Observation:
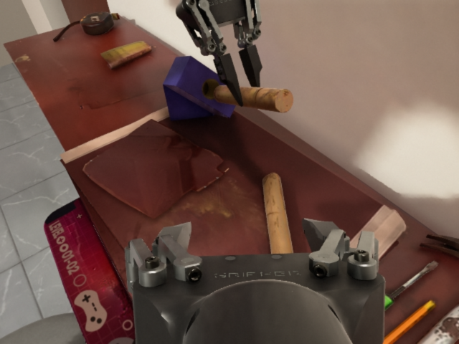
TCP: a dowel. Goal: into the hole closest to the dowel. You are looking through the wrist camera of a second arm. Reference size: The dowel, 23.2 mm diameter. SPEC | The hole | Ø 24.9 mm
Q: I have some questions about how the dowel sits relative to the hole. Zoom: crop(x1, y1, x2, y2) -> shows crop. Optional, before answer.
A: crop(170, 50, 270, 150)
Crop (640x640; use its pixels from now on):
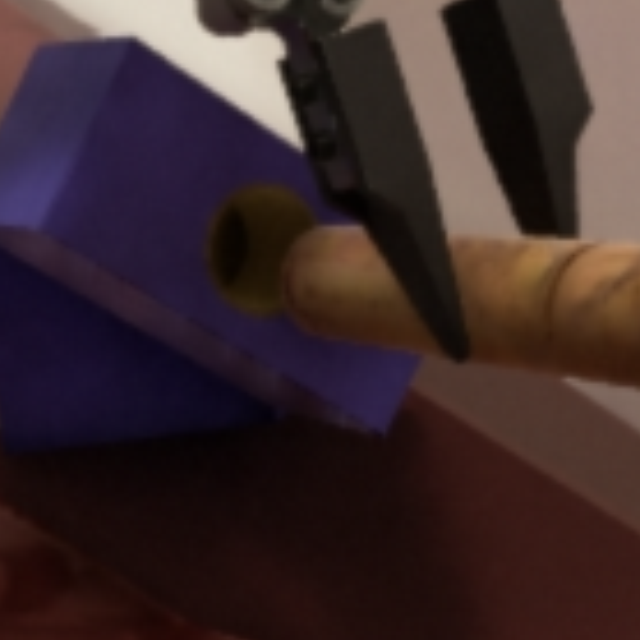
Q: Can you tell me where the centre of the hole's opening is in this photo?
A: (264, 250)
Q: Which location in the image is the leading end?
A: (327, 282)
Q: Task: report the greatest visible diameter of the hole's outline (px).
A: 119
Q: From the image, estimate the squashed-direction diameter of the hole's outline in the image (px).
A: 104
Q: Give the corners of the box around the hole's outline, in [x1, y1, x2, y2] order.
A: [212, 190, 316, 309]
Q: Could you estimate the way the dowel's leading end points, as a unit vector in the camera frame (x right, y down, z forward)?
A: [-0.47, -0.26, 0.84]
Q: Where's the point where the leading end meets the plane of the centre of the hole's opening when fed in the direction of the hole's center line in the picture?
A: (293, 277)
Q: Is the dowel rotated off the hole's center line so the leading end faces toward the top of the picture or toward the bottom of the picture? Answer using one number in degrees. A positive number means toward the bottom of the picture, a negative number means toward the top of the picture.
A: 1
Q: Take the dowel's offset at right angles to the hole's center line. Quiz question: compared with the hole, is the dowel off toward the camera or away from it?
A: Away from it
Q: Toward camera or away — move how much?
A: 7.7 mm toward the camera.
